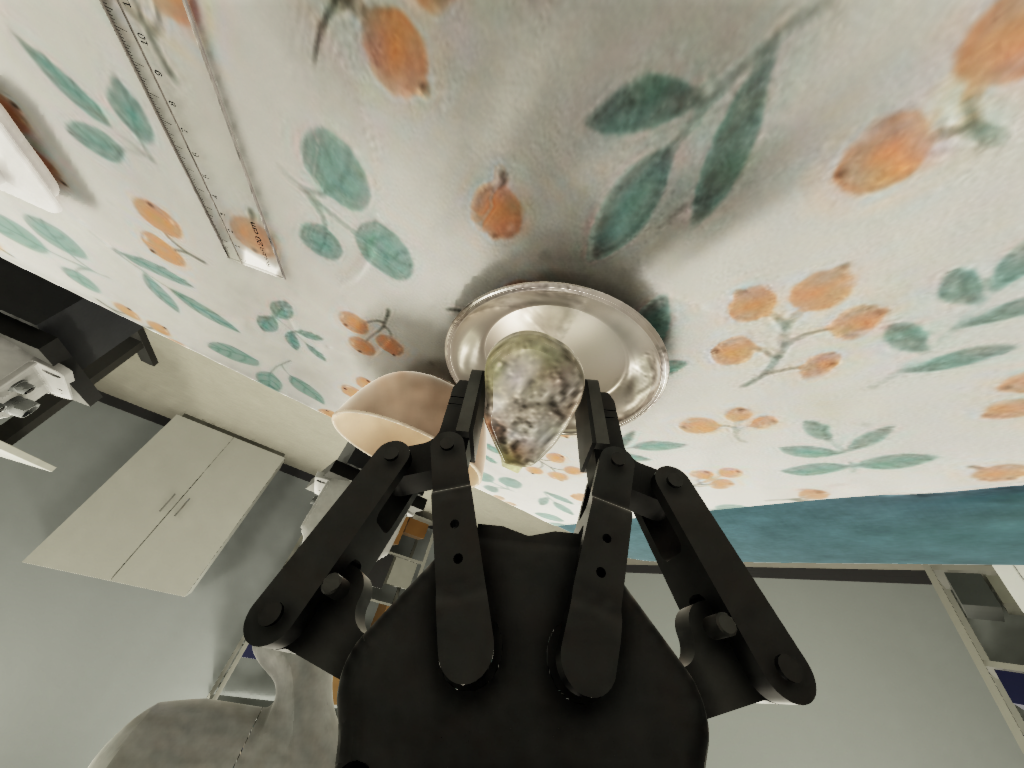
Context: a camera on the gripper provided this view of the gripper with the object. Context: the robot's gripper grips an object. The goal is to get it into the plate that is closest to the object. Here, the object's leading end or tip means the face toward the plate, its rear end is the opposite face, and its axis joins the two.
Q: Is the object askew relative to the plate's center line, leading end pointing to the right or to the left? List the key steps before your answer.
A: Leading end at (530,402)
10 mm back along its center line: (530,416)
If it were straight, that would be at (527,418)
The difference has a component of 2.6 px to the right
At about 2.08 px/mm, that's 2.6 / 2.08 = 1.2 mm
Its rear end leans asin(1.2 / 10) = 7° that way, so its leading end points to the left
Final answer: left
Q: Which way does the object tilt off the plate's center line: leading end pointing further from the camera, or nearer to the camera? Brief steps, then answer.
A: If it were straight, the object would be seen about 55° from end-on
It's seen about 41° from end-on
Its rear end leans 55 - 41 = 14° nearer to the camera, so its leading end points further from the camera
Final answer: further
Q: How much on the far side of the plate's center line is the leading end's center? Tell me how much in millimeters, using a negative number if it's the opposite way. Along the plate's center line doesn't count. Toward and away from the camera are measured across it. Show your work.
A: Leading end at (530,402), plate at (548,379)
Gap along the axis ≈ 41.5 mm
Pushed straight in, it lands at (542,345)
Its miss has a component of 31.8 px nearer to the camera
Scale that way ≈ 1.09 px/mm
Offset = 31.8 / 1.09 = 29.2 mm
Final answer: -29.2
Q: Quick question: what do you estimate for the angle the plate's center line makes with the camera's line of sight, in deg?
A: 50
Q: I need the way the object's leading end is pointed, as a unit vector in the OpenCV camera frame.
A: [0.06, -0.61, 0.79]
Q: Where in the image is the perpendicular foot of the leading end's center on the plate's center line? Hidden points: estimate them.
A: (538,433)
